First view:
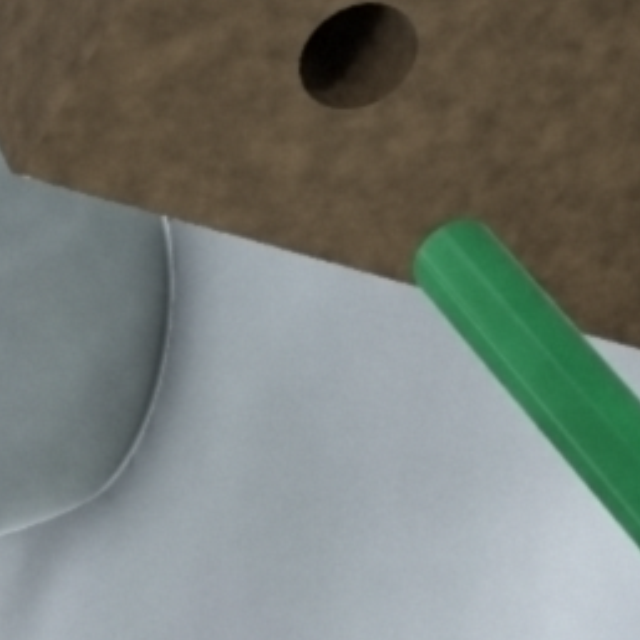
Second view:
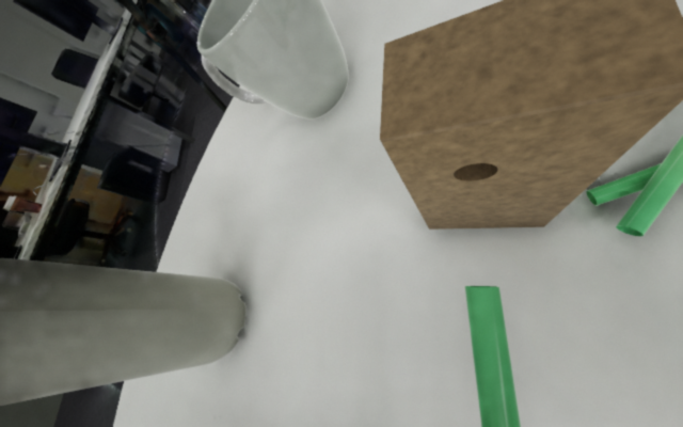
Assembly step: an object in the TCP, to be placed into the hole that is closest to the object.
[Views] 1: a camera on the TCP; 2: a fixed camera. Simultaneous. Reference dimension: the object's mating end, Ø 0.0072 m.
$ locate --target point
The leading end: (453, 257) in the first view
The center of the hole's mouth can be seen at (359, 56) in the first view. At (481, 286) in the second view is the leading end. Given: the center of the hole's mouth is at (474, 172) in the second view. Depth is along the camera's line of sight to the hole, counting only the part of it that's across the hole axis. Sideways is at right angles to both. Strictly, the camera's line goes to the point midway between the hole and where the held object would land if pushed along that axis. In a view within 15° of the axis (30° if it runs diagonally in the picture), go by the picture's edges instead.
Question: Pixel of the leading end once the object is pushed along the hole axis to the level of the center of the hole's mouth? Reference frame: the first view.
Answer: (311, 47)

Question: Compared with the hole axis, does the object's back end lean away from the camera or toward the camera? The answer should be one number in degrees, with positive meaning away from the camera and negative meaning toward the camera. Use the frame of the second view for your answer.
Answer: 4

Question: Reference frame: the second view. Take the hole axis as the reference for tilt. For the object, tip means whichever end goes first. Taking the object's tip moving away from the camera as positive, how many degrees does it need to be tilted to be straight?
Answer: 4°

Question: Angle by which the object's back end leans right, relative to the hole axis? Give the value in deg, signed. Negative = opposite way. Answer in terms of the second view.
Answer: 3

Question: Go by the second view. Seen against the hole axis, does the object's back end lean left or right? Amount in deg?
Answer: right, 3°

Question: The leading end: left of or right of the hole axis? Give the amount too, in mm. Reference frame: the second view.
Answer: left, 0.4 mm

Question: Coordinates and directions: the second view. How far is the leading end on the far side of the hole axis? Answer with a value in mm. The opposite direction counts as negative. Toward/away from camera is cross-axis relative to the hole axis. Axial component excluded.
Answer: -4.9

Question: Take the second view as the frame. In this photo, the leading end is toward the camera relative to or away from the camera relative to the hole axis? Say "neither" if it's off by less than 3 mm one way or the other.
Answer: toward

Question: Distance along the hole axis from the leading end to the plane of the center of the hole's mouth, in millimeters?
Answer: 32.0 mm

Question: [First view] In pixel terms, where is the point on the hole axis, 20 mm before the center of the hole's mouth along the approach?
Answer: (445, 182)

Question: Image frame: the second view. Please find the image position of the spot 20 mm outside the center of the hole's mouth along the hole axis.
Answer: (479, 240)

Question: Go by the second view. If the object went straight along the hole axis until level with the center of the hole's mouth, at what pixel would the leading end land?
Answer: (472, 165)

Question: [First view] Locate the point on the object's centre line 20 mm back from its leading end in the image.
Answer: (578, 401)
